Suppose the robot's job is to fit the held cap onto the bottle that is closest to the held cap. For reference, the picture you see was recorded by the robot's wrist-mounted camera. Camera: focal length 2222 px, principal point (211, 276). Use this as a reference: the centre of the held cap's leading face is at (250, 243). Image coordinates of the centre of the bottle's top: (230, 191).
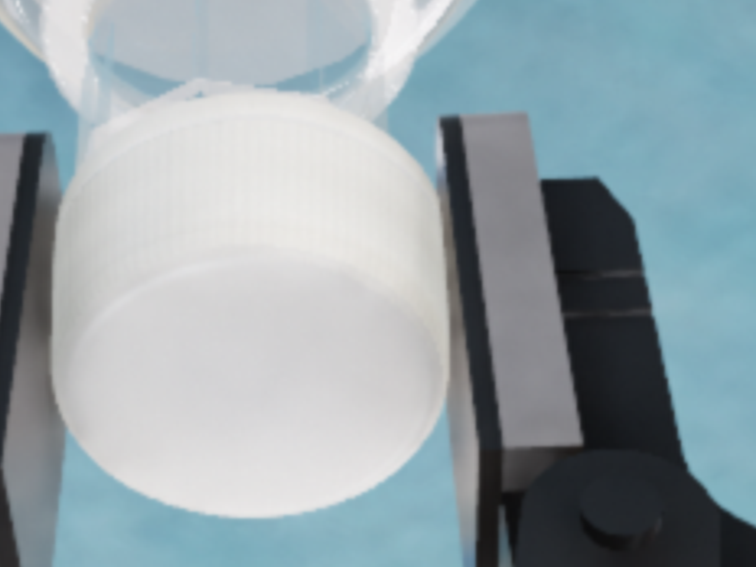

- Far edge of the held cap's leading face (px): (250, 380)
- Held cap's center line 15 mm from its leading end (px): (249, 377)
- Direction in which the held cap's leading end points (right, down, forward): [0.02, -0.68, 0.74]
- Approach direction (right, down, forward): [0.00, -0.76, 0.64]
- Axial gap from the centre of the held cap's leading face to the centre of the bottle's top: 3 mm
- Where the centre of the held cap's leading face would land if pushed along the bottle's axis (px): (250, 213)

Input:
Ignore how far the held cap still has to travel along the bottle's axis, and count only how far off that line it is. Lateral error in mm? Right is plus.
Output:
2 mm

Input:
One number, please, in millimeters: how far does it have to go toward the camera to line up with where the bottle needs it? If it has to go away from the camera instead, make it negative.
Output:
+3 mm

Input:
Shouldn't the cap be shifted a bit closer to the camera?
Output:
Yes

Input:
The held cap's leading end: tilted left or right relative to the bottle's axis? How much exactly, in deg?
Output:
Right, 1°

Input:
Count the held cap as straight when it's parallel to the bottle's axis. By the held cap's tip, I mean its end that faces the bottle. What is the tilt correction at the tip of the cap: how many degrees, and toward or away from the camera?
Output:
7° toward the camera

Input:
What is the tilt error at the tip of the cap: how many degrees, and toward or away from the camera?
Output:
7° away from the camera
